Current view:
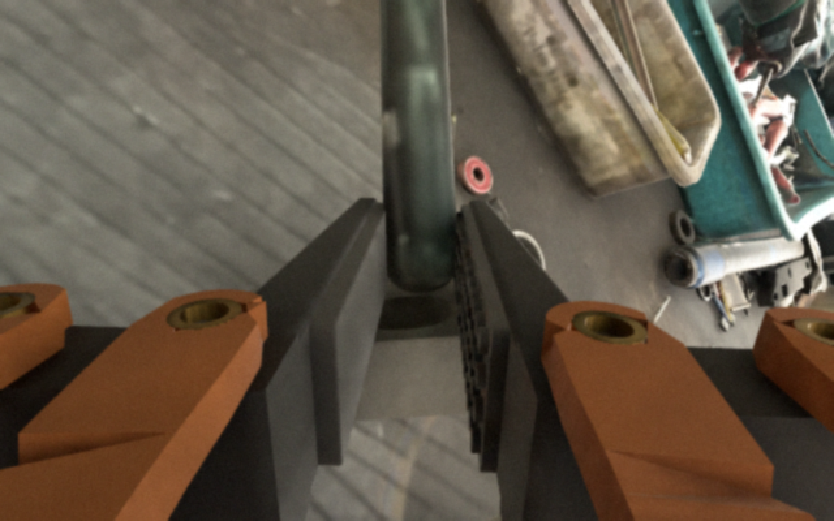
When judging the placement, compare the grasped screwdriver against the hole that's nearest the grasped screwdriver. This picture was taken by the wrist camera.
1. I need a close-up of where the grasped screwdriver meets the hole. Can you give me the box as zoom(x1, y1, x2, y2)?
zoom(260, 0, 720, 460)
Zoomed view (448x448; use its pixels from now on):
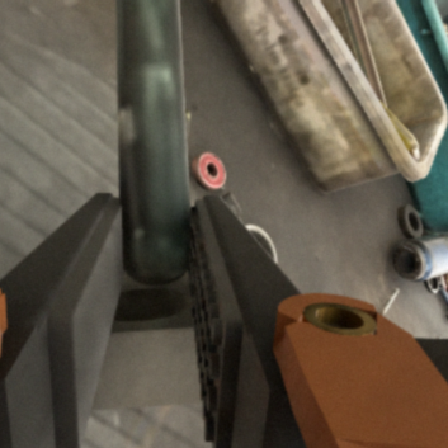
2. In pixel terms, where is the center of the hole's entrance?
x=141, y=303
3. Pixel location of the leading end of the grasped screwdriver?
x=158, y=283
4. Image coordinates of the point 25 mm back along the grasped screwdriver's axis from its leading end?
x=152, y=186
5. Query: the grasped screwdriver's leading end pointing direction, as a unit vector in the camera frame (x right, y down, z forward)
[0.06, 0.92, 0.38]
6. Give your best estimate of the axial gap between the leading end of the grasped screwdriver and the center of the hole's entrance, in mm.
1.3
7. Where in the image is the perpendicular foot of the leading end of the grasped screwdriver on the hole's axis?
x=141, y=298
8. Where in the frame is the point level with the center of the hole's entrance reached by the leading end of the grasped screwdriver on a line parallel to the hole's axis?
x=158, y=288
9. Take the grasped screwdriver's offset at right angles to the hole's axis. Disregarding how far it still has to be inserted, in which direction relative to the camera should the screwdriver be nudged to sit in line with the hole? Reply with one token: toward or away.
toward
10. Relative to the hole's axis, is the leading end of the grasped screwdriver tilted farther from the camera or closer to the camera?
farther
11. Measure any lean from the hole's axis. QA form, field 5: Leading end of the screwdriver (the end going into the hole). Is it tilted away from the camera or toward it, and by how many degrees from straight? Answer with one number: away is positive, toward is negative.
3°
